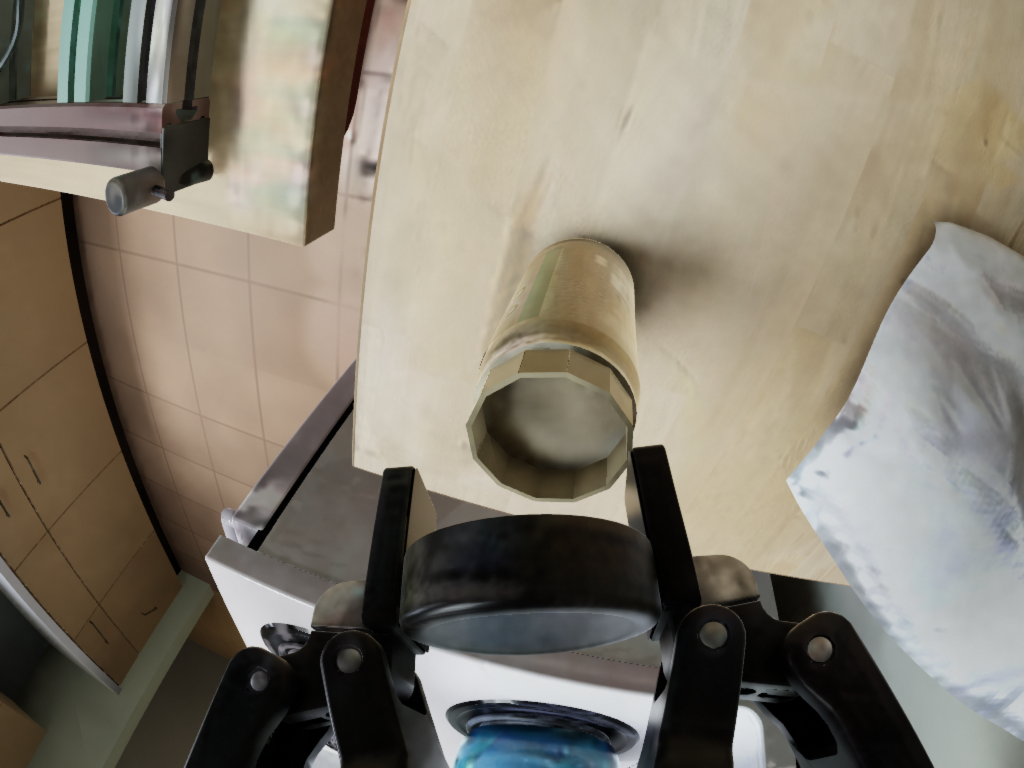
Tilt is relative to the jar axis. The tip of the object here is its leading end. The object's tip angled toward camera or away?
toward

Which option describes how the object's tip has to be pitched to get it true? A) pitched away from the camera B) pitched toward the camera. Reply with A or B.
A

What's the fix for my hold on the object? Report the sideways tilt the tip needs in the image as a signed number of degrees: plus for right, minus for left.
12°

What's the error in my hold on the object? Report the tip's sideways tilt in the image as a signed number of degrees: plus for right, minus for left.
-12°
